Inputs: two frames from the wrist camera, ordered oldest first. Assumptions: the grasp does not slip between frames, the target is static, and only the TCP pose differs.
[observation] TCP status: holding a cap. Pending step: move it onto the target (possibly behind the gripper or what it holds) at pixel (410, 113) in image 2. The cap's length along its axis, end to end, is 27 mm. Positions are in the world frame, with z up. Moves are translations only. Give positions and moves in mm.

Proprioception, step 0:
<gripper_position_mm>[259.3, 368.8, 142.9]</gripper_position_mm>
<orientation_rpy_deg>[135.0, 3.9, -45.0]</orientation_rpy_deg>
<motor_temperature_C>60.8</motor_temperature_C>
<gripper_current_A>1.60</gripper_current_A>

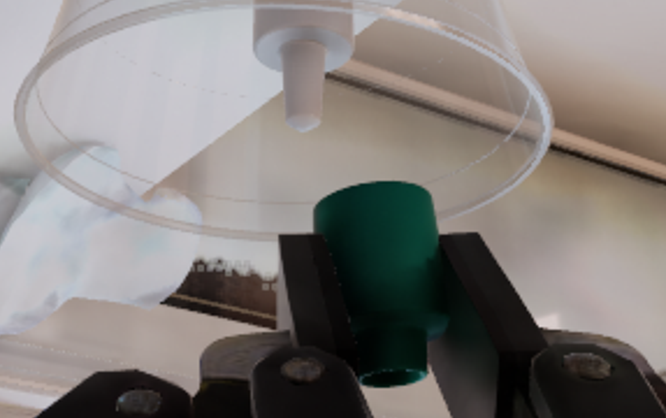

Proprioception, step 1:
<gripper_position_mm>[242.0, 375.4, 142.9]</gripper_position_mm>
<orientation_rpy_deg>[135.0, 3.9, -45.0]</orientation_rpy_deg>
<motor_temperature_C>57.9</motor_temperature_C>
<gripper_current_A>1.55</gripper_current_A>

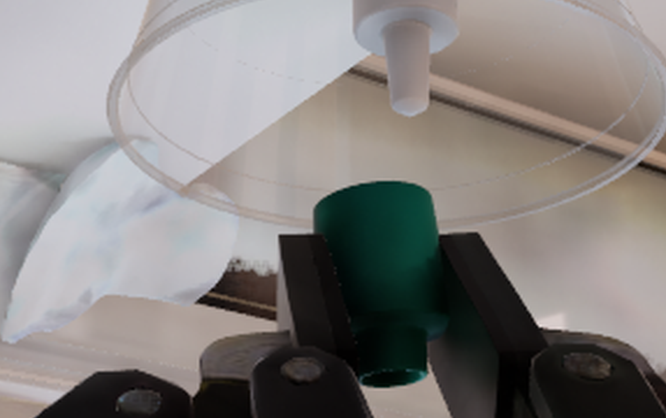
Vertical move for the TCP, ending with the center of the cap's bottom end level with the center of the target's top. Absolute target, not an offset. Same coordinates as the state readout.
[242.0, 375.4, 125.1]
